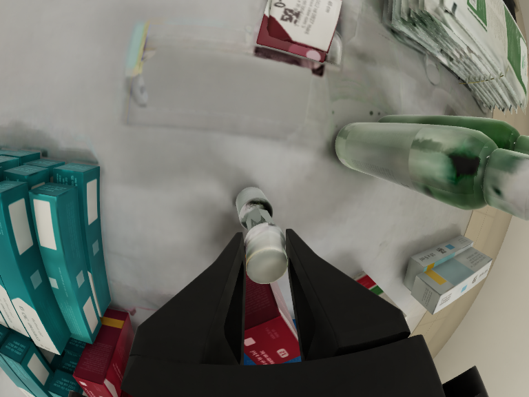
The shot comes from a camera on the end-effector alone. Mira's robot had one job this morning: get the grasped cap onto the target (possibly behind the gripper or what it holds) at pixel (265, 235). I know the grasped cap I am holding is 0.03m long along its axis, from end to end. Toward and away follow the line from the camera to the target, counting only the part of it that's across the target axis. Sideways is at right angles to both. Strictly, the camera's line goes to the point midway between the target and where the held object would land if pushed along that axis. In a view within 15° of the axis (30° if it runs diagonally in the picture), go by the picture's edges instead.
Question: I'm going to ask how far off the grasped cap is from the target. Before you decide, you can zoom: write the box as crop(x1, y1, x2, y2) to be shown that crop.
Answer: crop(200, 190, 310, 300)
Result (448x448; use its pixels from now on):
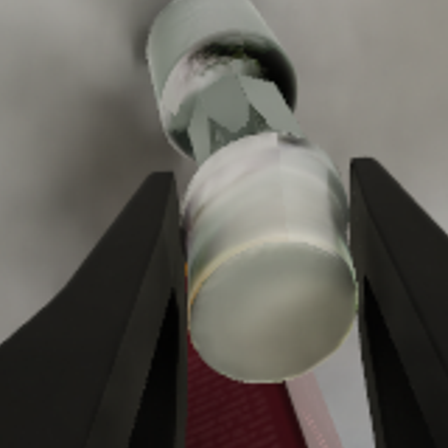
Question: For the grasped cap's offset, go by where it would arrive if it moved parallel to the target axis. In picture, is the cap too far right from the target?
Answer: No
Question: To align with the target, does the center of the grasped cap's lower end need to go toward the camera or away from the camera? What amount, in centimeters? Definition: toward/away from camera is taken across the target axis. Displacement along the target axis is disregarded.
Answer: Away, 0.24 cm
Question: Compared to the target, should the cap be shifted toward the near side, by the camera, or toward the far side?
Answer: Toward the far side, 2.4 mm.
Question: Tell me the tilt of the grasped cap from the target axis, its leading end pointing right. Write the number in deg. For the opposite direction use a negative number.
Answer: 6
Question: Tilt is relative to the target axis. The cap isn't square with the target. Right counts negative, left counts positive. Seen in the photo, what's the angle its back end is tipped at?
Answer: 6°
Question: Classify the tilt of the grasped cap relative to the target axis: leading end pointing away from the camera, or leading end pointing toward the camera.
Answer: Away
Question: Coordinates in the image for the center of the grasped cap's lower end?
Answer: (262, 205)
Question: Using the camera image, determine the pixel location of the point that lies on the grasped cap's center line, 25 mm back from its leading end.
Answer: (271, 295)
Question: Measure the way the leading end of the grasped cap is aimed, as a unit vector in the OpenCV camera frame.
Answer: [-0.04, -0.22, 0.97]
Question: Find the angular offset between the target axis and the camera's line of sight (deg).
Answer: 28°
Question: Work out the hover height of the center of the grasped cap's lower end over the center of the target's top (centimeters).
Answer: 1.00 cm
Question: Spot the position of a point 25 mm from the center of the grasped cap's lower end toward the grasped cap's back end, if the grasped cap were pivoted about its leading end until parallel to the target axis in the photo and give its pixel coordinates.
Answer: (303, 306)
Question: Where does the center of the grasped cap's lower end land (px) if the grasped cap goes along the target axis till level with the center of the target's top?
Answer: (249, 174)
